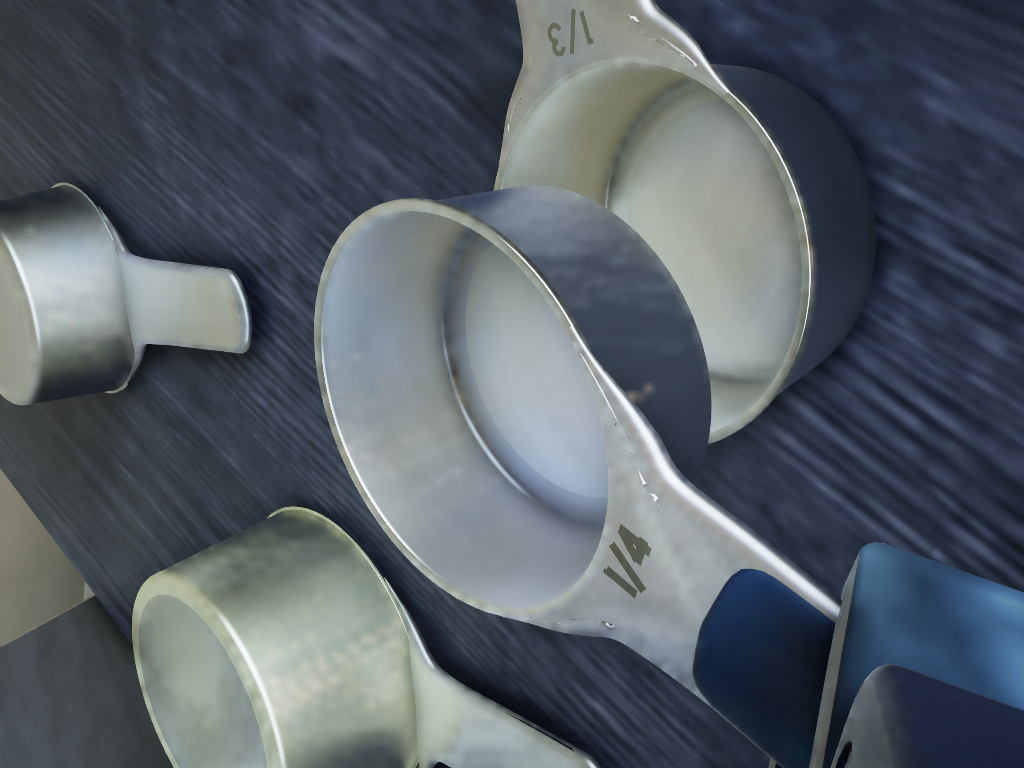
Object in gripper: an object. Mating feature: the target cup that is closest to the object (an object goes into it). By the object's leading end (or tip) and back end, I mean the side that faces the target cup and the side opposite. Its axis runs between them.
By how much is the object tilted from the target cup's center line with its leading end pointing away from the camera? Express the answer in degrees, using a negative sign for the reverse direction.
-2
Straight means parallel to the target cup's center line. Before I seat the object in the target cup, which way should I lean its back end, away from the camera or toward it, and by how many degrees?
Toward the camera, by 2 degrees.
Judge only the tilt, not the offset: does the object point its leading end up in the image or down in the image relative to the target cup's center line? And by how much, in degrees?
Up, 3 deg
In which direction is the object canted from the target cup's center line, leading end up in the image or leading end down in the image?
Up
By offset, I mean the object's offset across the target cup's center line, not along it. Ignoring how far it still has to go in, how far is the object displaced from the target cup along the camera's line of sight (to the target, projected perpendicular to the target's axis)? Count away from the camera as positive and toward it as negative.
-0.9 mm
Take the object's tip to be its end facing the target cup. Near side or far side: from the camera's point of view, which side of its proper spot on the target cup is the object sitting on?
Near side
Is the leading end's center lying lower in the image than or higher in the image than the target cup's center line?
Lower
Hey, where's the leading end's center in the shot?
(568, 362)
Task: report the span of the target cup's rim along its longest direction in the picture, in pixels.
384 px
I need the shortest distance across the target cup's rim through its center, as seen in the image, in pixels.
296 px
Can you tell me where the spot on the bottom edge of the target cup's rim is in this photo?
(690, 440)
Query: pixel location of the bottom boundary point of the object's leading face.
(630, 529)
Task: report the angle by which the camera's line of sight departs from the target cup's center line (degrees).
40 deg
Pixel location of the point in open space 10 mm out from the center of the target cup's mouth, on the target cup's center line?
(592, 271)
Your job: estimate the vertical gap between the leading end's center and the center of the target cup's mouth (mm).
22.6 mm
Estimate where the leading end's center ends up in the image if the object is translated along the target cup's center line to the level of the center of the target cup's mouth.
(658, 329)
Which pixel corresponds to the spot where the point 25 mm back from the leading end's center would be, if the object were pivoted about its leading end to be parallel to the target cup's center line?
(447, 406)
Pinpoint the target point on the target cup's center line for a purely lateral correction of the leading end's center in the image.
(538, 286)
